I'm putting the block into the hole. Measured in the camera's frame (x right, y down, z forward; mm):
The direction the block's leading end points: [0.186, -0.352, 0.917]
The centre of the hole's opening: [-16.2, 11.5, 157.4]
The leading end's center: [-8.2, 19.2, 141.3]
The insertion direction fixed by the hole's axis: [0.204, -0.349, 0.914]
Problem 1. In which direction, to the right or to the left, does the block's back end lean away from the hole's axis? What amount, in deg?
Right, 1 deg

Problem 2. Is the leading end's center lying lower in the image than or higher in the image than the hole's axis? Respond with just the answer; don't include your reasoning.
Lower

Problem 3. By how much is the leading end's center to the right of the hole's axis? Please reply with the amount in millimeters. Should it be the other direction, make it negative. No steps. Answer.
11
